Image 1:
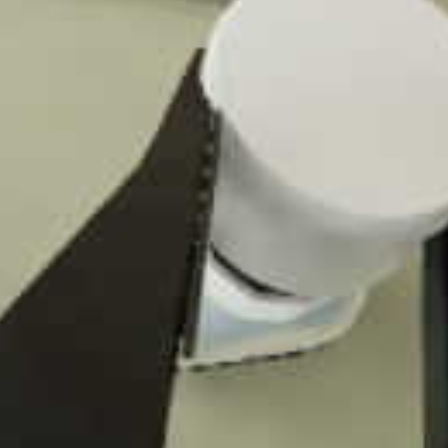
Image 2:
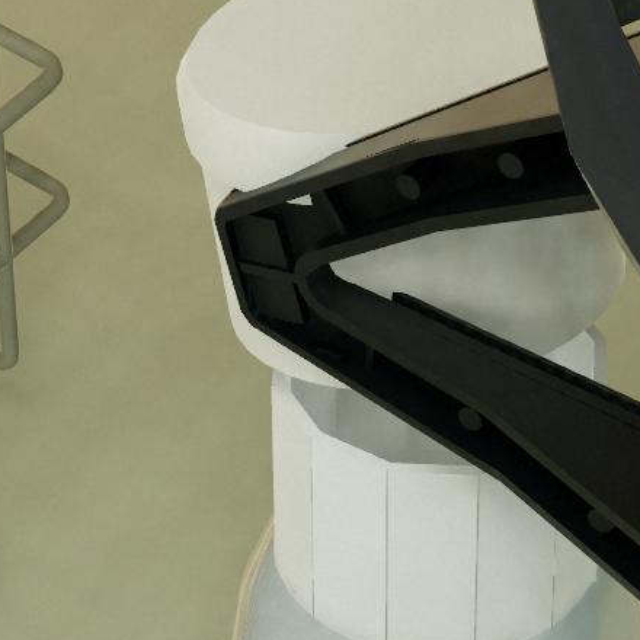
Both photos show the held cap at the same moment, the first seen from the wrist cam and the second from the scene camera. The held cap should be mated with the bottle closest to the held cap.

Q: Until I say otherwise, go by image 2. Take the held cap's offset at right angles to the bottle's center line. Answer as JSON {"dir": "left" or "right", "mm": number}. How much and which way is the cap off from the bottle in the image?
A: {"dir": "left", "mm": 1.3}
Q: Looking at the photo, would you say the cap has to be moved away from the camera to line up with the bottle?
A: No
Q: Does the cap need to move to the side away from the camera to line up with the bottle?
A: No
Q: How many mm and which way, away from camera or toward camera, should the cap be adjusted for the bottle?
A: 2.4 mm toward the camera.
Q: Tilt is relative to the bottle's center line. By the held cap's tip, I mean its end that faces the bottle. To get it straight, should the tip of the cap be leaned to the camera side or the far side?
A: Lean it 9° to the far side.
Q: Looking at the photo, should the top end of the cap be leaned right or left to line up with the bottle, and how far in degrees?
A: Right, 8°
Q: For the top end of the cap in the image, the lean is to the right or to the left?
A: left
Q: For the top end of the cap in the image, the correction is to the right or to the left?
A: right
